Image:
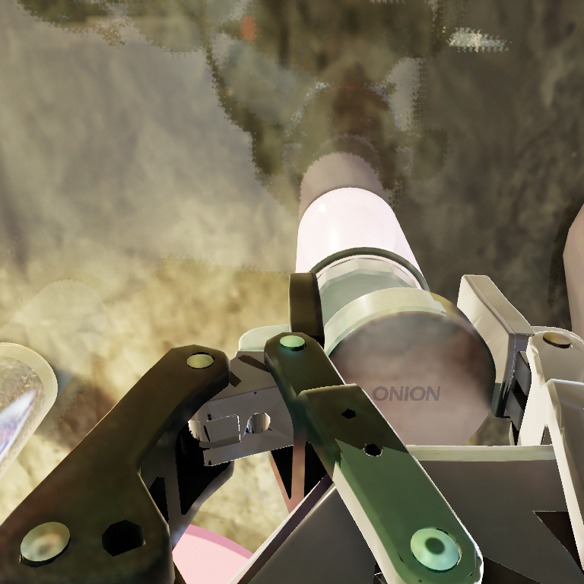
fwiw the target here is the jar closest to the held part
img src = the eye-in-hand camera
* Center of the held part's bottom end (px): [395, 366]
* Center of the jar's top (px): [365, 328]
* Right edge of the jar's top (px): [428, 314]
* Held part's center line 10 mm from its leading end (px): [403, 386]
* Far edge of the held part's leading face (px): [410, 435]
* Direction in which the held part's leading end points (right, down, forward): [-0.04, -0.38, 0.93]
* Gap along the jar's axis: 25.7 mm
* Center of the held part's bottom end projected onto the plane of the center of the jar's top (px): [383, 322]
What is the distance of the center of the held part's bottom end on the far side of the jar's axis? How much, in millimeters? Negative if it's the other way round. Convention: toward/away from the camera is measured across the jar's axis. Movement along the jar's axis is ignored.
-0.6
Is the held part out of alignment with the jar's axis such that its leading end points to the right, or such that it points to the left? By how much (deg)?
Left, 4°
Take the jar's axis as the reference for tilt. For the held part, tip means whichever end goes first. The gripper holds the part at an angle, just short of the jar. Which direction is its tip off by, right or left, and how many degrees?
Left, 4 degrees
